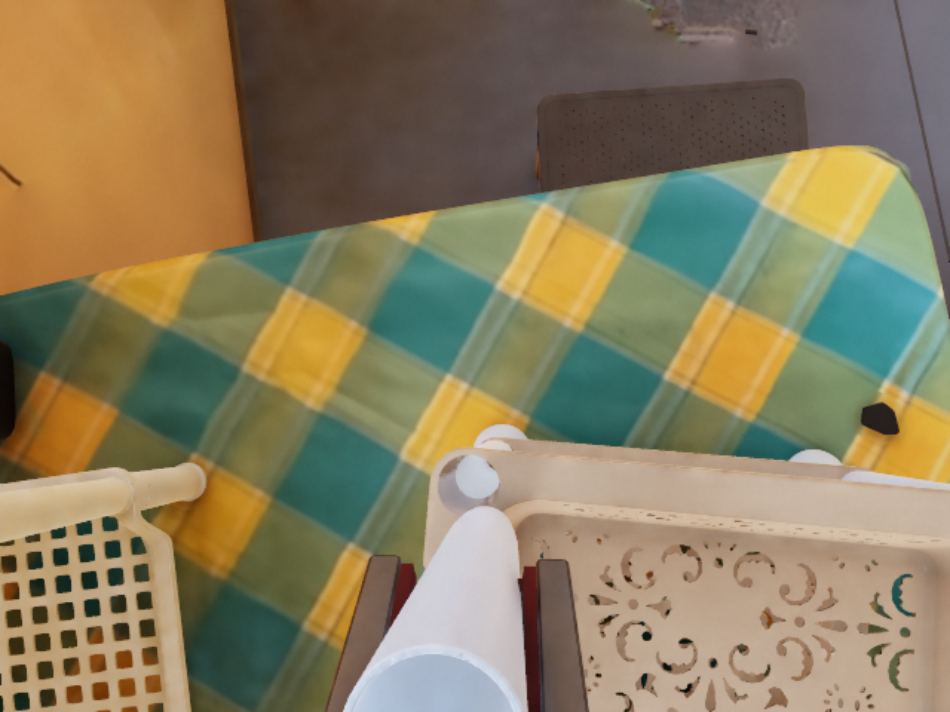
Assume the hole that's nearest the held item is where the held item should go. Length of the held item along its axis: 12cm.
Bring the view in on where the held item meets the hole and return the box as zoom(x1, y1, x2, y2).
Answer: zoom(370, 380, 640, 650)
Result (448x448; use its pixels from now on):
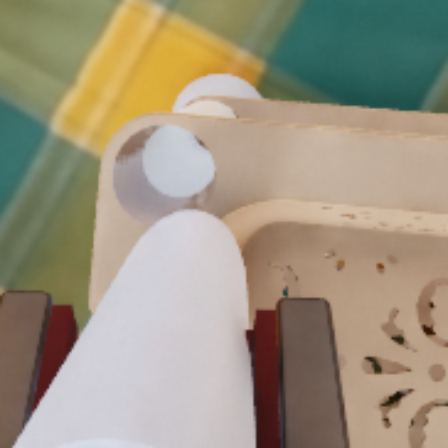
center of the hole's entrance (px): (163, 176)
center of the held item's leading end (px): (190, 259)
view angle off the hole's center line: 7.2°
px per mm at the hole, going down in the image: 6.4
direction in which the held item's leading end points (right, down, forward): [0.05, 0.08, 1.00]
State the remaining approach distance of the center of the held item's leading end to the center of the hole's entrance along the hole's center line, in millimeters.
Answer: Can't tell exactly when looking along the axis: about 0 to 12 mm. A side view would settle it.
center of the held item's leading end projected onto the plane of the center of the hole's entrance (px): (191, 256)
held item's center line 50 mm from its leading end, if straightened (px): (162, 329)
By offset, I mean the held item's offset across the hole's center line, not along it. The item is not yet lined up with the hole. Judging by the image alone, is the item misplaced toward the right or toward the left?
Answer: Toward the right
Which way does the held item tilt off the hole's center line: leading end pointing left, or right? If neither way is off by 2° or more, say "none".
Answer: none
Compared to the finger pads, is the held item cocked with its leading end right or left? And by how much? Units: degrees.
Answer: right, 0.4°
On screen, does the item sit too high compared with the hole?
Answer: No
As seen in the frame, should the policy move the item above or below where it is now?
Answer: Above
